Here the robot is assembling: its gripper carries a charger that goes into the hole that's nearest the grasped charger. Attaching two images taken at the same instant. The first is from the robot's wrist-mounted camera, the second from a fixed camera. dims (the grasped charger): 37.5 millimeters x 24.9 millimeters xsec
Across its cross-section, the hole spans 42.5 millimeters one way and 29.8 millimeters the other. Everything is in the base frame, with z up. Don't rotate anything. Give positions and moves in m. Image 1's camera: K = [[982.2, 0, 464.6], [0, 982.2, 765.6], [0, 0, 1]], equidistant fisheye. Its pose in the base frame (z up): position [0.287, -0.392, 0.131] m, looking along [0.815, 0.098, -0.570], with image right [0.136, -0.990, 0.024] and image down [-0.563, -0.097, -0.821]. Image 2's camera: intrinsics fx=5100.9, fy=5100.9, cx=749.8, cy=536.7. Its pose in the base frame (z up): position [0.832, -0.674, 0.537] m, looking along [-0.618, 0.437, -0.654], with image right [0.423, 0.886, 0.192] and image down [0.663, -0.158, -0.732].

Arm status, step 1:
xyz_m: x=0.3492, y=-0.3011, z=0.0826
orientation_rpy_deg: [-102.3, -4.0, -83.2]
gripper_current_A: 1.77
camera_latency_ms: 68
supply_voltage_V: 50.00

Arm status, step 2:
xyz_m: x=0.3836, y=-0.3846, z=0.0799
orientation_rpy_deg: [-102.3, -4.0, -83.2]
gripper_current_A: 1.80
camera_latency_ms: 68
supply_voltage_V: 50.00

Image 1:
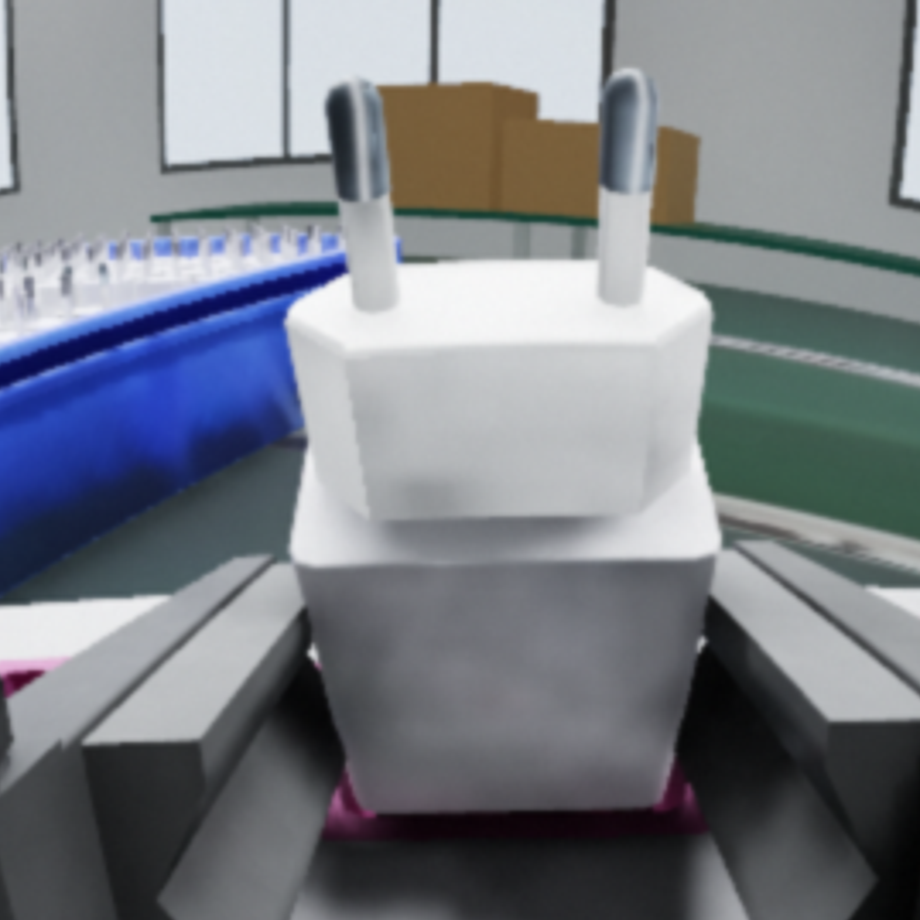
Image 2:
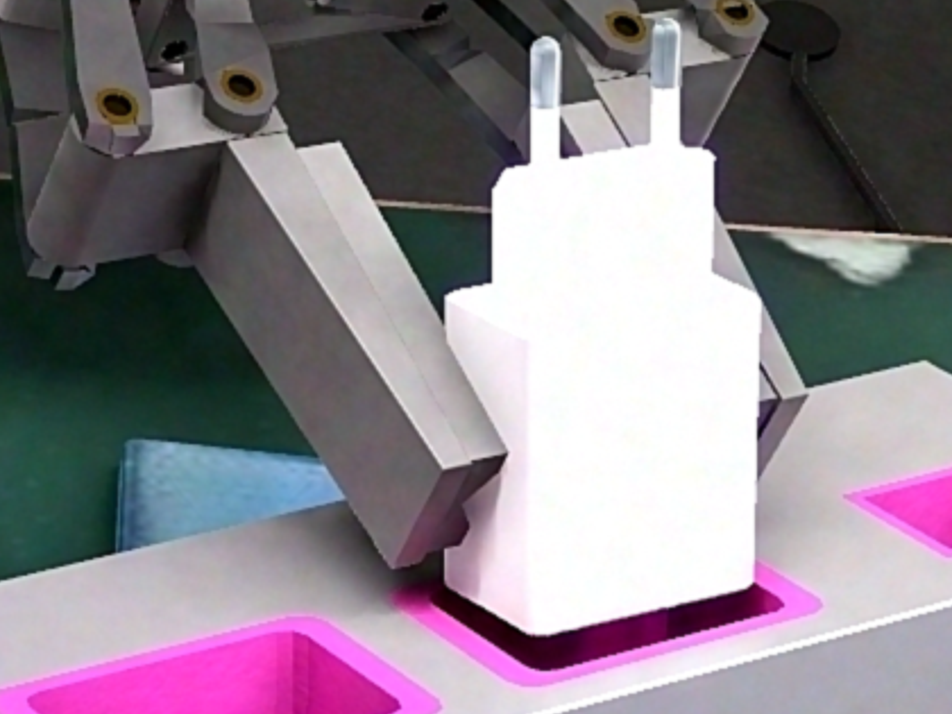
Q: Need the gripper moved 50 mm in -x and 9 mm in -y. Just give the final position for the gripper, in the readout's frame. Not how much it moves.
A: x=0.3336, y=-0.3936, z=0.0799
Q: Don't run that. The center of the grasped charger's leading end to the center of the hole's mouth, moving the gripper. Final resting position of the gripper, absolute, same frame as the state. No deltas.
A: x=0.3865, y=-0.3846, z=0.0798
